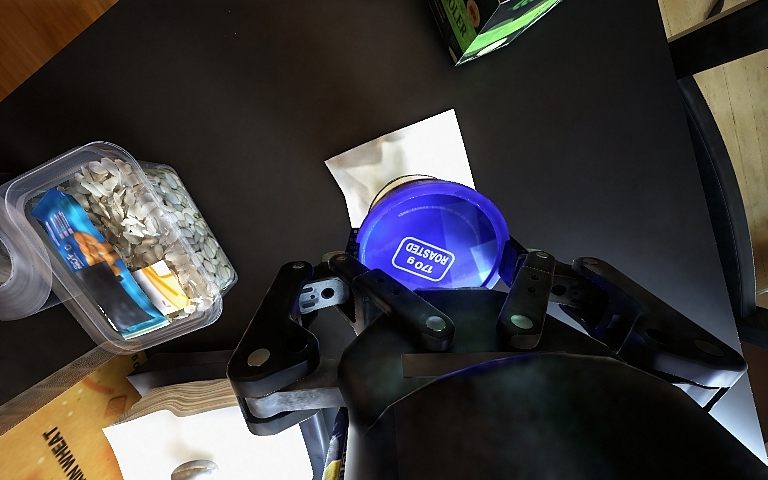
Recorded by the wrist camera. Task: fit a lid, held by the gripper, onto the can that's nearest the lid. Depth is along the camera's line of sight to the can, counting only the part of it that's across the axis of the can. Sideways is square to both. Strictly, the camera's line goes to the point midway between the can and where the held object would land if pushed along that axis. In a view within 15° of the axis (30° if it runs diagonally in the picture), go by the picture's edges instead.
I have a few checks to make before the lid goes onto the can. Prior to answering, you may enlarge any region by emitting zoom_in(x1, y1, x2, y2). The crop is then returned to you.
zoom_in(300, 110, 510, 320)
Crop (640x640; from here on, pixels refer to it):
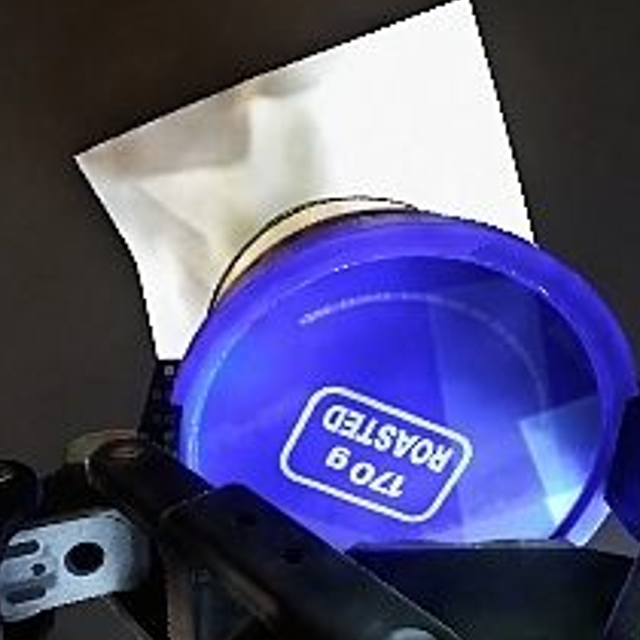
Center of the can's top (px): (381, 405)
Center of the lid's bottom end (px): (393, 437)
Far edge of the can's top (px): (455, 564)
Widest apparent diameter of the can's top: 390 px
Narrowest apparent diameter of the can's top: 366 px
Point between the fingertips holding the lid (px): (372, 377)
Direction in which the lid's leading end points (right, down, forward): [-0.02, -0.45, 0.89]
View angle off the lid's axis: 32°
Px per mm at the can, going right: 4.7
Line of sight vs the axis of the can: 18°
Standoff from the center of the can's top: 17.2 mm
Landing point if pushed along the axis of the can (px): (381, 411)
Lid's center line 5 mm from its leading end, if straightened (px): (397, 445)
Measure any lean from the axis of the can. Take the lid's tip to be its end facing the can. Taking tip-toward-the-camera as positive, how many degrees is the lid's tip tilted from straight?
11 degrees
